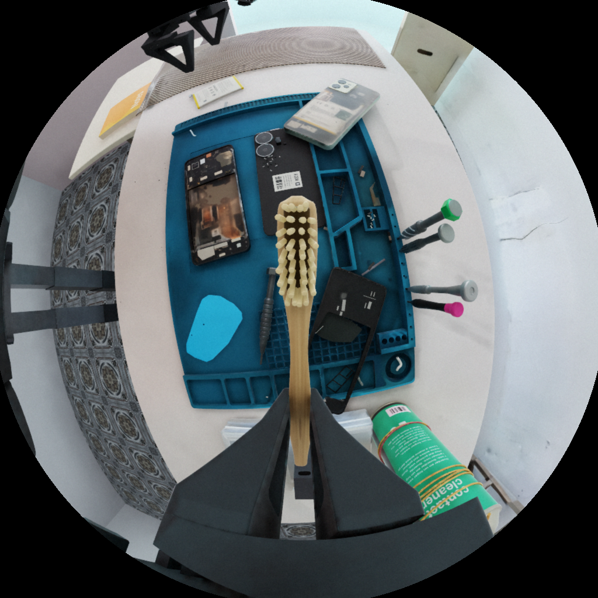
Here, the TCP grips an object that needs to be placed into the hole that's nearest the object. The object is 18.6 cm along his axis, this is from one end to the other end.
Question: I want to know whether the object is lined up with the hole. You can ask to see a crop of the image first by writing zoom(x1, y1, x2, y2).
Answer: zoom(240, 410, 340, 510)
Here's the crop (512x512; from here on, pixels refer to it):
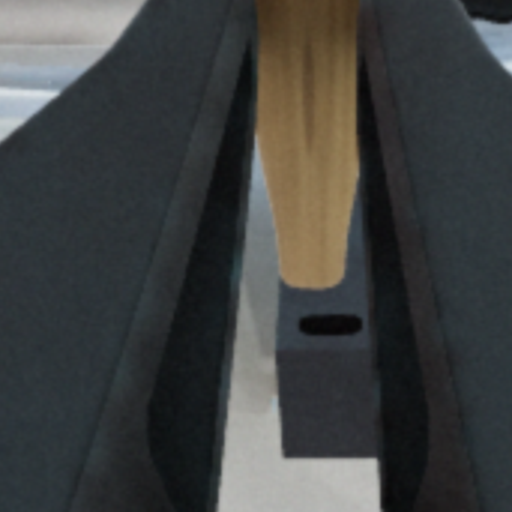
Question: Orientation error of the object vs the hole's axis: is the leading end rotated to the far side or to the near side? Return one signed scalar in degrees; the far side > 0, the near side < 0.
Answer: 26
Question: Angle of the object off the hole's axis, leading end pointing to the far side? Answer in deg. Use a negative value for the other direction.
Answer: 26
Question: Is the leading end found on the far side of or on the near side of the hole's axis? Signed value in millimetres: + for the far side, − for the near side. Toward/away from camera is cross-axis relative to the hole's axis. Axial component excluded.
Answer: -9.1
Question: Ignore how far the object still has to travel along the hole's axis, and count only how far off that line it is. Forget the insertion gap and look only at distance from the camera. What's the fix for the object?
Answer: Move it away from the camera.
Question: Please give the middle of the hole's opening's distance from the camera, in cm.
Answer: 21.7 cm
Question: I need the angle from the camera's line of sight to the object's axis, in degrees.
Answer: 18
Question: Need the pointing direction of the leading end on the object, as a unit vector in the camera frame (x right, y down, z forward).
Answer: [0.01, 0.89, 0.45]
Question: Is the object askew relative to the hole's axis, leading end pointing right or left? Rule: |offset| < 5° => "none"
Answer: none
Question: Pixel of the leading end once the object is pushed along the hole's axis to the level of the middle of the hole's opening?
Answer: (315, 360)
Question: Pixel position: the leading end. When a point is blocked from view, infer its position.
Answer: (312, 282)
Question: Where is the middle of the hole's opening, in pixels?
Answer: (330, 324)
